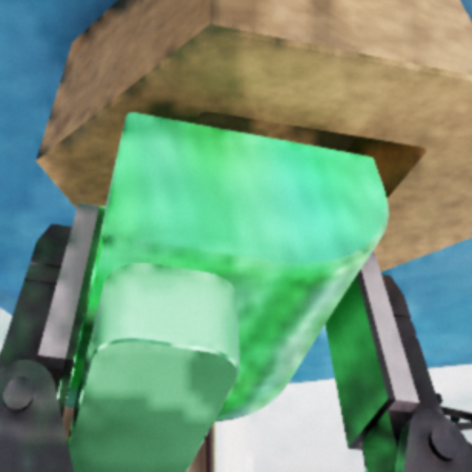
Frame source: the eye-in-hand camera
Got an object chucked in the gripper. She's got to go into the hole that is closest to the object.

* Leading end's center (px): x=220, y=221
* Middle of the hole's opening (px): x=277, y=199
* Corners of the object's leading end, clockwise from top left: x=127, y=106, x=376, y=154, x=289, y=308, x=89, y=277
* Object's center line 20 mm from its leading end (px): x=220, y=291
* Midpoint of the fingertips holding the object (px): x=219, y=253
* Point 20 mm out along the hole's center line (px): x=282, y=265
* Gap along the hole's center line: 12.9 mm
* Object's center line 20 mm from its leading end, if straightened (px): x=219, y=298
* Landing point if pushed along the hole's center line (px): x=220, y=180
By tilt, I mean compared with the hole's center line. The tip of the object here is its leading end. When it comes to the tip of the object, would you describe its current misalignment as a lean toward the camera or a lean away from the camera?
Away
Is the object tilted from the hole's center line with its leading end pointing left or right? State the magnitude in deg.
Left, 1.3°
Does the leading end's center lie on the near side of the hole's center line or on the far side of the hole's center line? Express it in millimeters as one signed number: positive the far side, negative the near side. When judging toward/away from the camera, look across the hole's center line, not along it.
-10.7
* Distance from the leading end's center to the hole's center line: 19.6 mm
